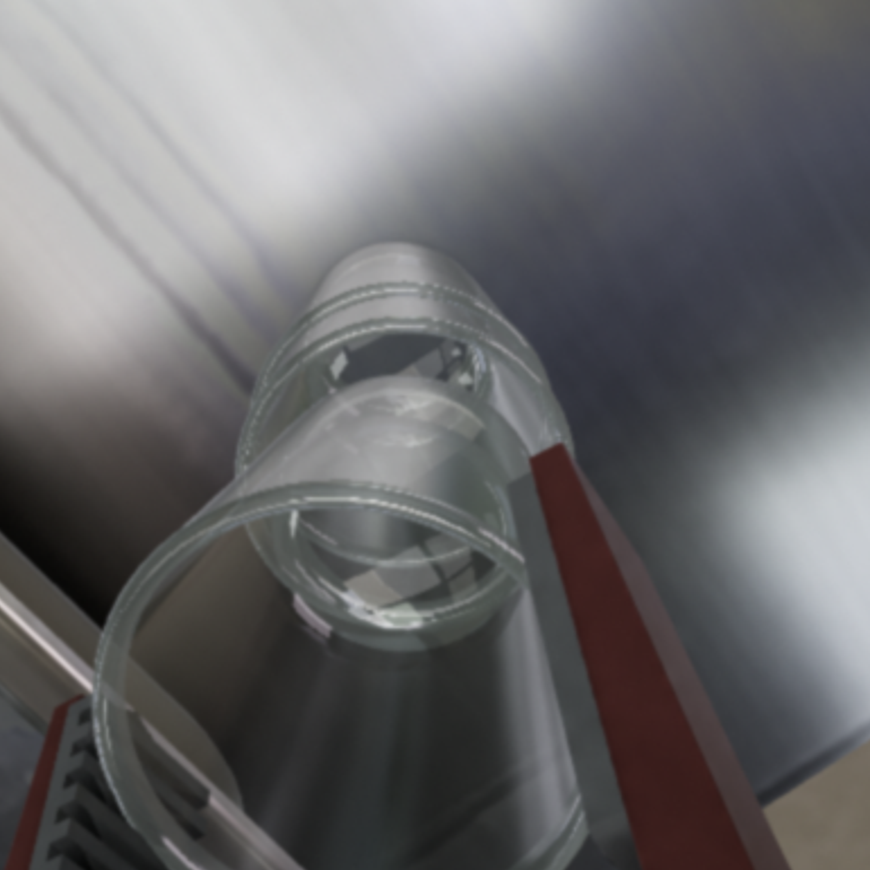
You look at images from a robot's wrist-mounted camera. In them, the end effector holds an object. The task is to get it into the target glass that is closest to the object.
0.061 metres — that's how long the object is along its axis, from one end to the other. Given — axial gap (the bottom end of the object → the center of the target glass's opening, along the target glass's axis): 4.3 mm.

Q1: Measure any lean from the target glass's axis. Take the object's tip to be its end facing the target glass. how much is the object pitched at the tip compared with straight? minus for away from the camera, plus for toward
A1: -3°

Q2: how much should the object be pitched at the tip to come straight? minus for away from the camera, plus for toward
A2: +3°

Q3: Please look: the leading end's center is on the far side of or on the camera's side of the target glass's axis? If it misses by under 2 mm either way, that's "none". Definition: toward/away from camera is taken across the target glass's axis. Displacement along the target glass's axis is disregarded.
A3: none

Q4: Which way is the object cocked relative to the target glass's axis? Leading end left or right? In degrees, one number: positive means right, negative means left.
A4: 7

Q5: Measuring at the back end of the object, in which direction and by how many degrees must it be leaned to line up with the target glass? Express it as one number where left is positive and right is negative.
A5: -7°
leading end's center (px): (406, 500)
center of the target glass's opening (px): (406, 483)
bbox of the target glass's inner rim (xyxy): [249, 335, 561, 620]
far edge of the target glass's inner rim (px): (415, 621)
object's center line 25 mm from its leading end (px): (386, 577)
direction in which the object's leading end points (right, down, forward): [0.11, -0.28, 0.95]
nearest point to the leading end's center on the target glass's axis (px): (407, 495)
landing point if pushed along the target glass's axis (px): (405, 488)
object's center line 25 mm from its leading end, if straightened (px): (411, 585)
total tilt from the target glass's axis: 8 degrees
